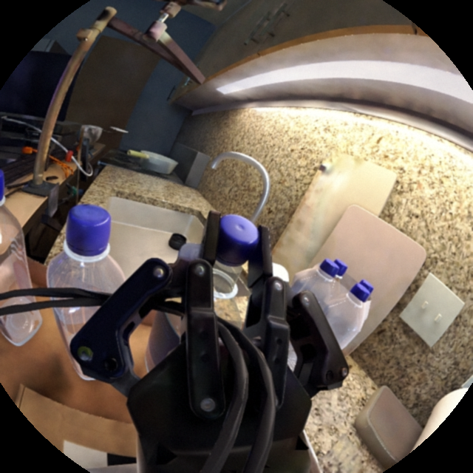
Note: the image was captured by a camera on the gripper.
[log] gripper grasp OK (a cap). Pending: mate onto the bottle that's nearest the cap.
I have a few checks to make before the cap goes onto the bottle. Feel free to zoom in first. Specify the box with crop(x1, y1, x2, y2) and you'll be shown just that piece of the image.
crop(160, 200, 260, 300)
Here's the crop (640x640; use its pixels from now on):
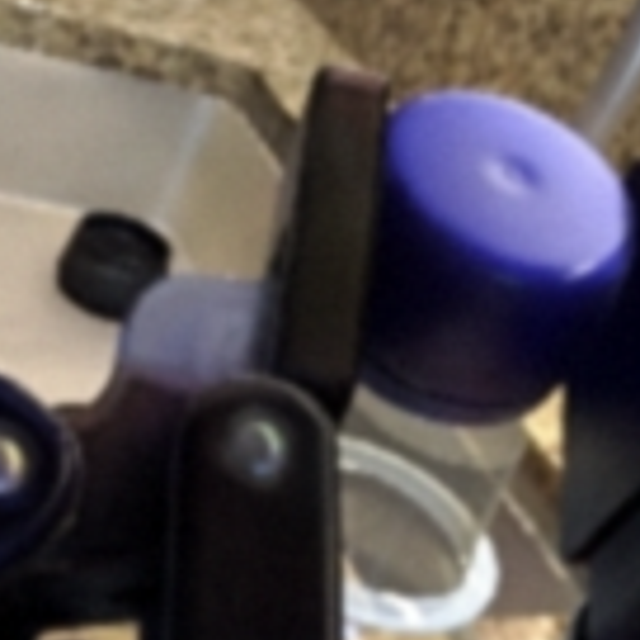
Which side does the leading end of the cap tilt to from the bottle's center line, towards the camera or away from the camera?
Away
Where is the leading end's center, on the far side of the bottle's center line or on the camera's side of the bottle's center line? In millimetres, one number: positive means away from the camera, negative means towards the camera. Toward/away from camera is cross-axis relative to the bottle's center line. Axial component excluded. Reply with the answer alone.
2
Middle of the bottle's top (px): (433, 399)
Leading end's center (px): (437, 321)
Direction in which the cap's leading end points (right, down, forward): [-0.37, 0.70, 0.61]
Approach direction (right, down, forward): [-0.43, 0.84, 0.32]
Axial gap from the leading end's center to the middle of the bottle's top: 8 mm
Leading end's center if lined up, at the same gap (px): (462, 342)
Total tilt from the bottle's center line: 19°
